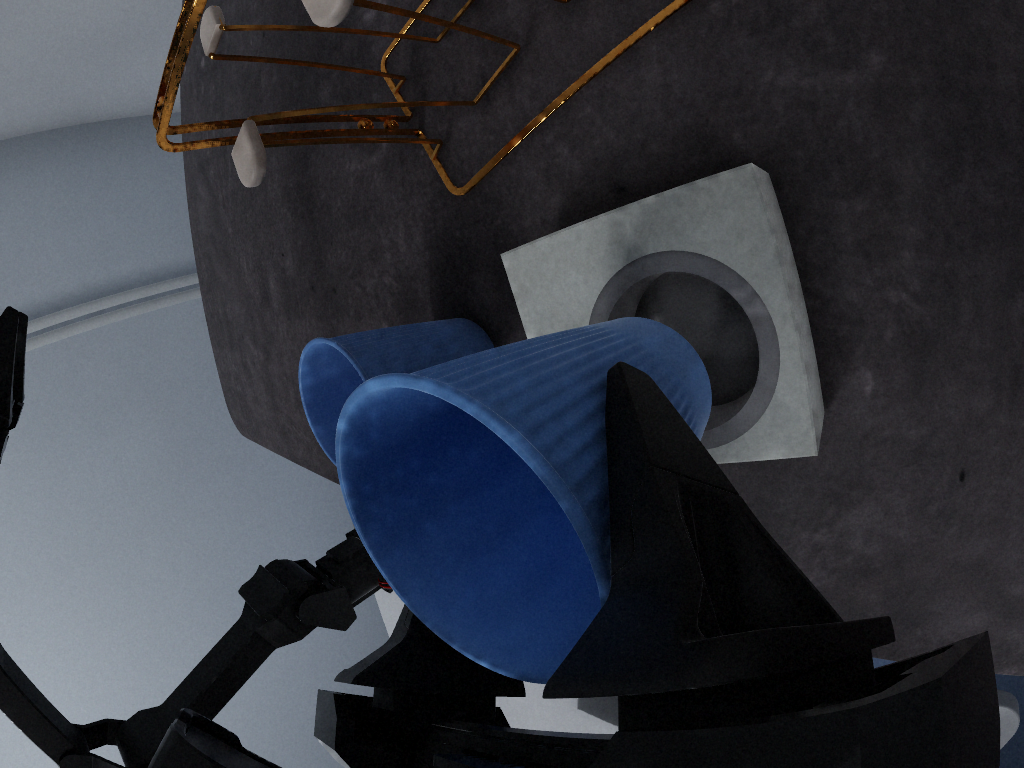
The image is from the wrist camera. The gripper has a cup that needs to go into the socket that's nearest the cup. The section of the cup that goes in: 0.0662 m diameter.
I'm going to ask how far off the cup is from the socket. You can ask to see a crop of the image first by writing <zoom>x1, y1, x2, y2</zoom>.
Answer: <zoom>420, 150, 910, 640</zoom>
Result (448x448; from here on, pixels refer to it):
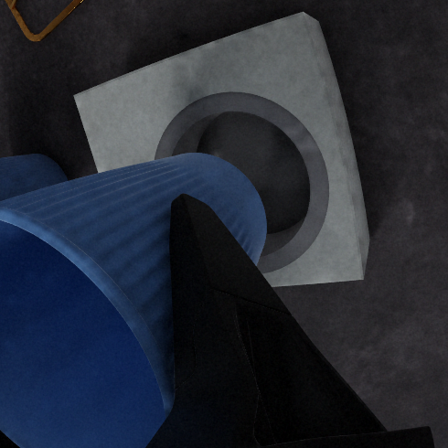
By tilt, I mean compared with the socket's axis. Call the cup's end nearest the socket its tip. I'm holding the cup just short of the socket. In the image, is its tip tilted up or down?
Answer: Up
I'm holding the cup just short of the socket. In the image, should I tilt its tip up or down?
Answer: Down
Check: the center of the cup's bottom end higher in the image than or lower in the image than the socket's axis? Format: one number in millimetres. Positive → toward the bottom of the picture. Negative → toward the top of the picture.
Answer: 11
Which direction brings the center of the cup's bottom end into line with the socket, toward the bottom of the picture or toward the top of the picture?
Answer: up
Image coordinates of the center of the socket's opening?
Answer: (235, 187)
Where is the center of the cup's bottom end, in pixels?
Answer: (202, 218)
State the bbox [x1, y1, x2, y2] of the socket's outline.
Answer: [168, 111, 309, 258]
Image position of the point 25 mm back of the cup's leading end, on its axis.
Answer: (176, 241)
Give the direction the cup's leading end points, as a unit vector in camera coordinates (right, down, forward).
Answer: [0.60, -0.33, 0.72]
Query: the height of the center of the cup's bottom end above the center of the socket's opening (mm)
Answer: 17 mm
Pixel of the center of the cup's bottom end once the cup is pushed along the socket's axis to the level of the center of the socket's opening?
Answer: (216, 206)
